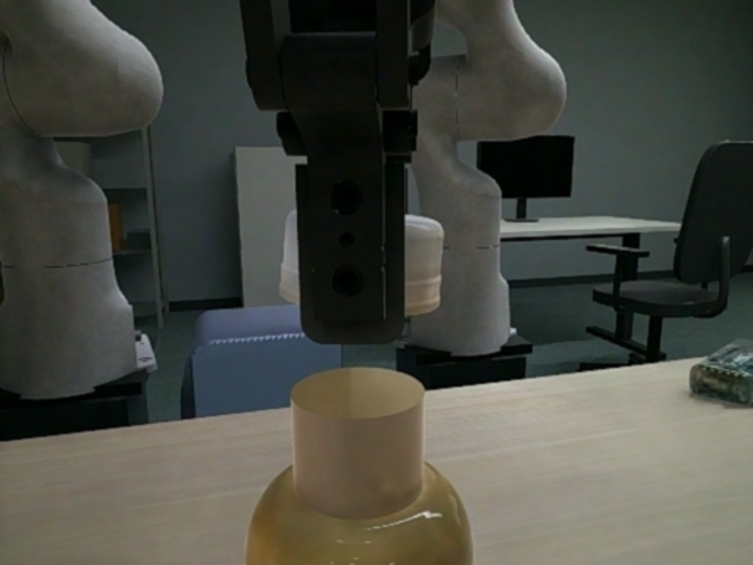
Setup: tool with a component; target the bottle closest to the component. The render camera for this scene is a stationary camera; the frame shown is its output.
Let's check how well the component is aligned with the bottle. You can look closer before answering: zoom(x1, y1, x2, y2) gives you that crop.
zoom(230, 240, 450, 460)
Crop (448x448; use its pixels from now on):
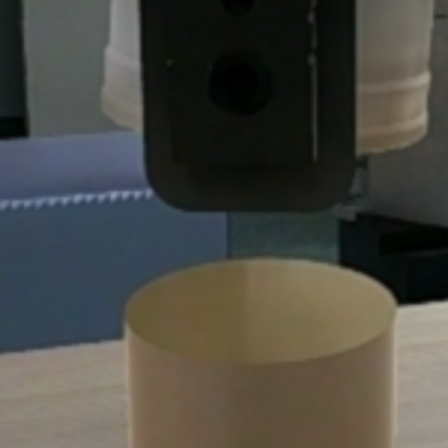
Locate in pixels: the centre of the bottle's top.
(260, 304)
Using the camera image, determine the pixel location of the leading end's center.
(264, 115)
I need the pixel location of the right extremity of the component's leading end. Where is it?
(424, 126)
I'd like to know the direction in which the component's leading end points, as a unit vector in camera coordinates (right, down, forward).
[-0.08, 0.98, 0.18]
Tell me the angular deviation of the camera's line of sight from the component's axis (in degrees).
78
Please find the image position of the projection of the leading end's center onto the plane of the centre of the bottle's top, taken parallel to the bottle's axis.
(266, 299)
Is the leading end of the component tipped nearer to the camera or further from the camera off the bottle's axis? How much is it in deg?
0 degrees
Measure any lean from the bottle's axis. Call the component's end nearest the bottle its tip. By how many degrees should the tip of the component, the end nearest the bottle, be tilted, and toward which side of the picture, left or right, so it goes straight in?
5° to the right
